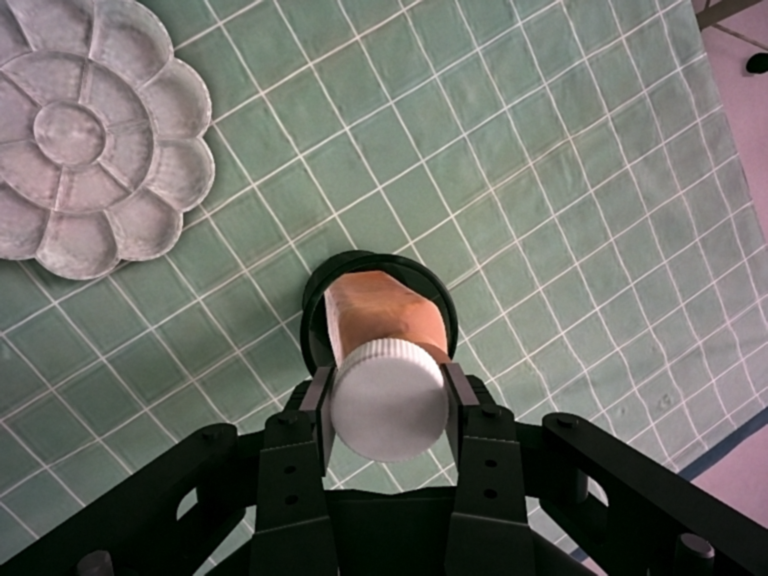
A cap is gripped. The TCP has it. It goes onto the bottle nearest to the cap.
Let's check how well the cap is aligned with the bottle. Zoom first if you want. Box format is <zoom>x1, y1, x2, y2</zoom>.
<zoom>320, 270, 570, 520</zoom>
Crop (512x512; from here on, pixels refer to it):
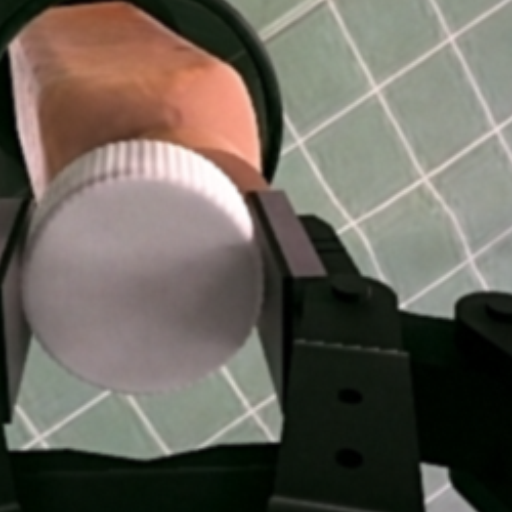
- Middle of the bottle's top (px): (194, 234)
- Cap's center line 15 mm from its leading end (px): (142, 287)
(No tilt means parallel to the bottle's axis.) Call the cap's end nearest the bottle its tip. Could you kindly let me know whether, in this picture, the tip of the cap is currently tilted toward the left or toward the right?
The tip is tilted toward the right.
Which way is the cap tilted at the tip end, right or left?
Right
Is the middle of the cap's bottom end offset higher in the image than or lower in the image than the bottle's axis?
Higher
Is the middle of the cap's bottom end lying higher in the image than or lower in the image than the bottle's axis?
Higher
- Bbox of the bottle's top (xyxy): [106, 148, 278, 318]
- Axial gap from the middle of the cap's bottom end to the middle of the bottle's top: 6.0 mm
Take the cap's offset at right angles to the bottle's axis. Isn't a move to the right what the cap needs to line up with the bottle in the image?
Yes
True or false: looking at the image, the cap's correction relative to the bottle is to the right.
True
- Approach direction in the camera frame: [-0.20, -0.16, 0.97]
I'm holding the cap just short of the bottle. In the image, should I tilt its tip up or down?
Down
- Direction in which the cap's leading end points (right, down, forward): [0.00, -0.20, 0.98]
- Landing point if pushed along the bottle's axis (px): (134, 233)
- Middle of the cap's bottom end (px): (141, 246)
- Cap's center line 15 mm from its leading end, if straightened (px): (160, 283)
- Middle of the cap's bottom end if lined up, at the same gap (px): (203, 247)
